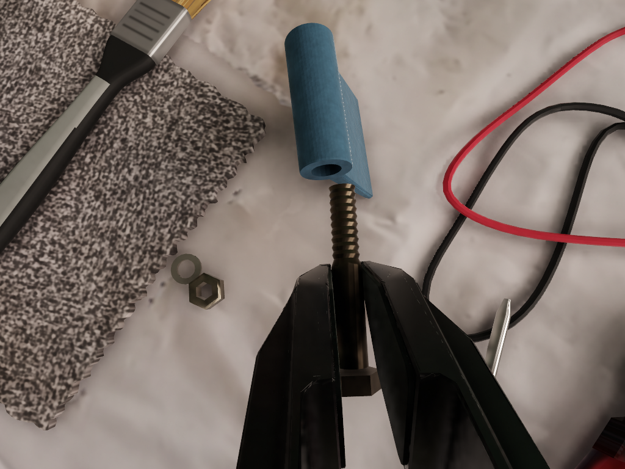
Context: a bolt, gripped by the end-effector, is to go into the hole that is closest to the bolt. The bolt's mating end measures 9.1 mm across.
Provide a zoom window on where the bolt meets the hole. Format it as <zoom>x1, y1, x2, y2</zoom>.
<zoom>250, 120, 440, 310</zoom>
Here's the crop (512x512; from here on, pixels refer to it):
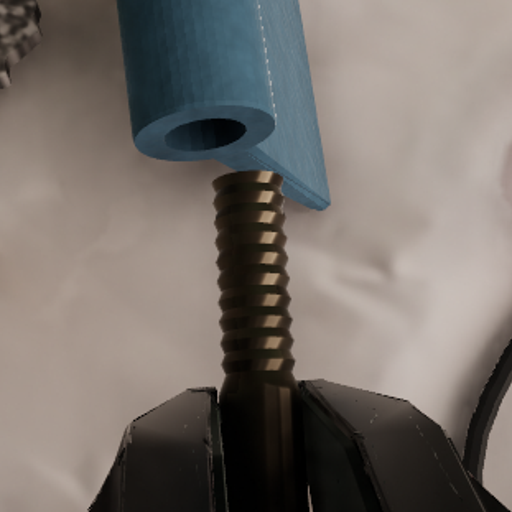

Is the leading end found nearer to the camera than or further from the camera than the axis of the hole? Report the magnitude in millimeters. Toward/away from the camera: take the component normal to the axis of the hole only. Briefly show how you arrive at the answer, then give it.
Leading end at (247, 182), hole at (204, 135)
Gap along the axis ≈ 7.4 mm
Pushed straight in, it lands at (238, 122)
Its miss has a component of 7.7 px nearer to the camera
Scale that way ≈ 3.14 px/mm
Offset = 7.7 / 3.14 = 2.5 mm
Final answer: 2.5 mm nearer

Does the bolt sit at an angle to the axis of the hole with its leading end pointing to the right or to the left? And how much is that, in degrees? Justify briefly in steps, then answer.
Leading end at (247, 182)
30 mm back along its center line: (262, 443)
If it were straight, that would be at (284, 441)
The difference has a component of 21.4 px to the left
At about 9.15 px/mm, that's 21.4 / 9.15 = 2.3 mm
Its back end leans asin(2.3 / 30) = 4° that way, so its leading end points to the right
Final answer: 4° right

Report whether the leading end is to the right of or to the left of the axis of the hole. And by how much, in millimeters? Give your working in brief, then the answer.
Leading end at (247, 182), hole at (204, 135)
Gap along the axis ≈ 7.4 mm
Pushed straight in, it lands at (238, 122)
Its miss has a component of 35.4 px to the right
Scale that way ≈ 8.43 px/mm
Offset = 35.4 / 8.43 = 4.2 mm
Final answer: 4.2 mm right
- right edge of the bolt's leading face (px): (283, 179)
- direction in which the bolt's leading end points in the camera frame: [-0.04, -0.98, 0.18]
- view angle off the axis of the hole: 69°
